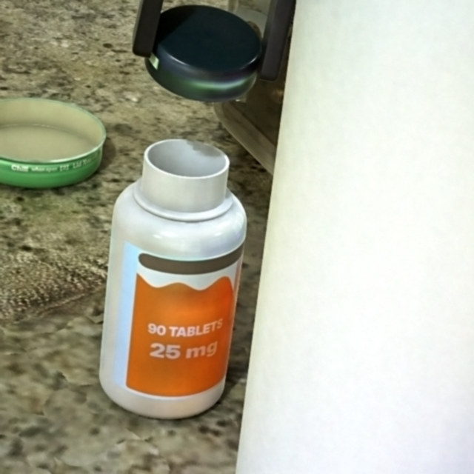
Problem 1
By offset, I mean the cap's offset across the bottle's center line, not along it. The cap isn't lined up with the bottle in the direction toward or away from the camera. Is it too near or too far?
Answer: Too near
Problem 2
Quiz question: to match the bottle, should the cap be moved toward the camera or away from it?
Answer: Away from it
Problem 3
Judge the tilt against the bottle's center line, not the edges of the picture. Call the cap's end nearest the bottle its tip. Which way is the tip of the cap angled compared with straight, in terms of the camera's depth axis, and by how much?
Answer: Away from the camera, 13°
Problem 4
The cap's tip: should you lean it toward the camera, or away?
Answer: toward
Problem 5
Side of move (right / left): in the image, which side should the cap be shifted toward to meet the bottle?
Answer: Left
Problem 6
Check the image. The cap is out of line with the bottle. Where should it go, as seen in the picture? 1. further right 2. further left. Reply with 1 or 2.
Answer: 2
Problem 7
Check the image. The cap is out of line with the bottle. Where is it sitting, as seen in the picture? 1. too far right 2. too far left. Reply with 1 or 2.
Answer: 1
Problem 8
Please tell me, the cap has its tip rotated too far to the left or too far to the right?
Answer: Too far to the left.
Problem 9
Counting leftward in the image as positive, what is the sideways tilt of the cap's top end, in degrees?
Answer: -4°
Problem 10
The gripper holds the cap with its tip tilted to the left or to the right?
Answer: The tip is tilted to the left.
